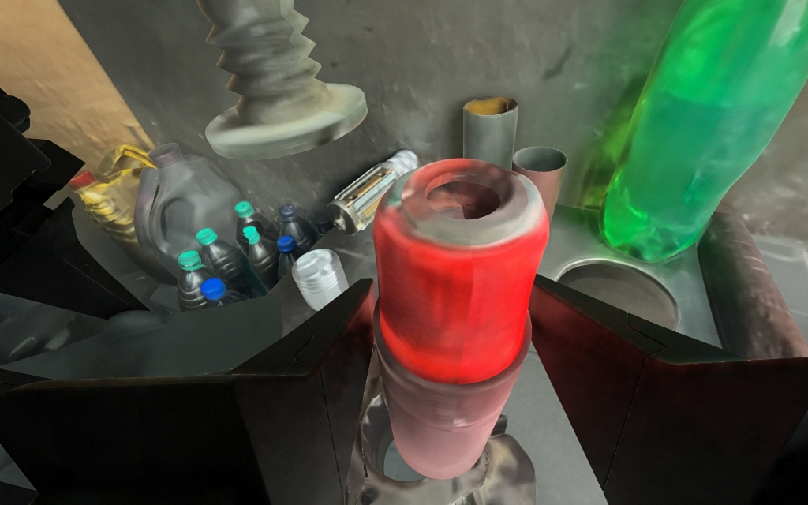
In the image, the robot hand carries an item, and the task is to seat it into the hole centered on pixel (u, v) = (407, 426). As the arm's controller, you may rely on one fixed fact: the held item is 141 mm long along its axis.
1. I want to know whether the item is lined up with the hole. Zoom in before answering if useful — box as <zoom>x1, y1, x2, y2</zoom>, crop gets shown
<zoom>190, 45, 650, 505</zoom>
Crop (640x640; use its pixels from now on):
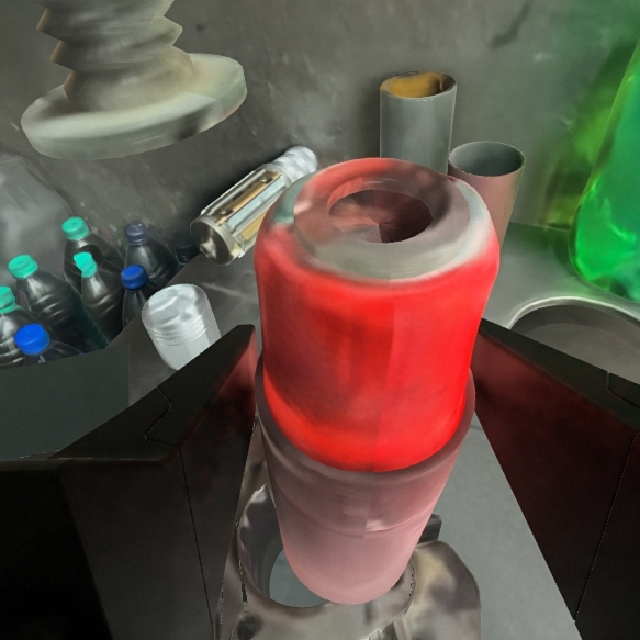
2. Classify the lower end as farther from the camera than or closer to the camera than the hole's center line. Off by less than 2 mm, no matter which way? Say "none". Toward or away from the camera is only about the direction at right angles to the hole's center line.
Closer
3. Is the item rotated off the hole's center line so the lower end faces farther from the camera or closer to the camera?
Farther
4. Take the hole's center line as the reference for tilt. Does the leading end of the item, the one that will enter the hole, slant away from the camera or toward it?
away
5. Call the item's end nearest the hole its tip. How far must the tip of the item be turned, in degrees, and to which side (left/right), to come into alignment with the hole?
4.5 degrees, right
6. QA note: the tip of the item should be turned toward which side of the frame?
Right
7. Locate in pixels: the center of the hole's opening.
[302, 530]
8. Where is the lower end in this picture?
[345, 528]
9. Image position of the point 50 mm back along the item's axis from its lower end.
[352, 467]
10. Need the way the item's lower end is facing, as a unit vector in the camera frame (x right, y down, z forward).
[0.03, 0.71, 0.71]
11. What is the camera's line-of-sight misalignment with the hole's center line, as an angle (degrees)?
19.7°
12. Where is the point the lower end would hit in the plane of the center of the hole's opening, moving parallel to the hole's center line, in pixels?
[346, 532]
